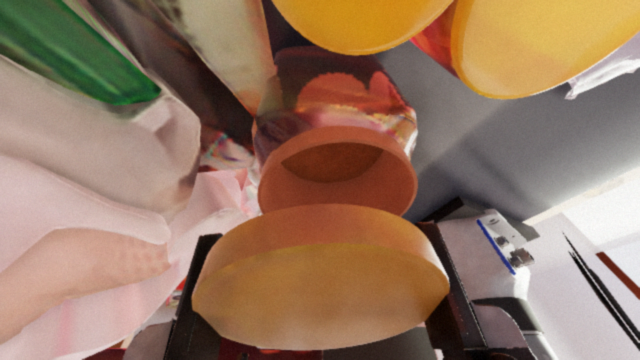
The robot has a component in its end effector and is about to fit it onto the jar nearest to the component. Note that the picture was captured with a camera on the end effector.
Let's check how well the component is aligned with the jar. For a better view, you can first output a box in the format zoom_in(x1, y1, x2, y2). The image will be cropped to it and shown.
zoom_in(140, 0, 500, 360)
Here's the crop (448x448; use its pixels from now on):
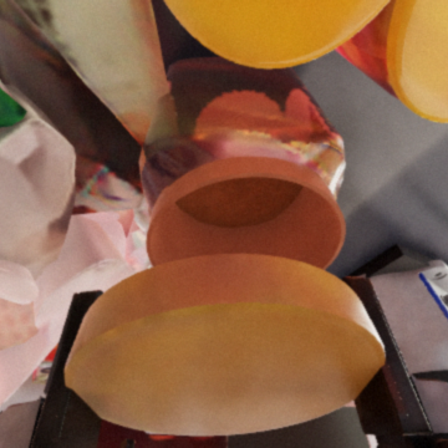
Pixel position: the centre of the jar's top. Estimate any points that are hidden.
(245, 253)
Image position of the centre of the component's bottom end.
(225, 349)
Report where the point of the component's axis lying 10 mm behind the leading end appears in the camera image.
(228, 387)
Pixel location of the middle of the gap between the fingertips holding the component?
(222, 273)
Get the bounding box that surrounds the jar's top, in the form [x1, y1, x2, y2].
[145, 172, 345, 300]
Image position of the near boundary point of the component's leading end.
(210, 254)
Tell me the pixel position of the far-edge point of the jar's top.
(246, 300)
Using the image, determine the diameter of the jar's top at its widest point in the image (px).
200 px
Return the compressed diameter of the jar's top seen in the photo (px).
126 px
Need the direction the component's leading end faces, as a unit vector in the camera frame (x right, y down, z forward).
[-0.05, -0.63, 0.78]
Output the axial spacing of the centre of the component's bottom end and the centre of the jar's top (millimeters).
34.6 mm
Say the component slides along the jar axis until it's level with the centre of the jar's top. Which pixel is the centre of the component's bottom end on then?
(221, 254)
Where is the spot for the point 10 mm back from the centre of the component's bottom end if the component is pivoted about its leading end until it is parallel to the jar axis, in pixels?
(227, 388)
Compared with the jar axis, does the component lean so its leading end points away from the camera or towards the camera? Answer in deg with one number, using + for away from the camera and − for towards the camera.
7
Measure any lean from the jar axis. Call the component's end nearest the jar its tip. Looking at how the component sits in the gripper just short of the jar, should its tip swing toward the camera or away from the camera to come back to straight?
Its tip should swing 7° toward the camera.
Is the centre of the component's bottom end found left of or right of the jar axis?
Left
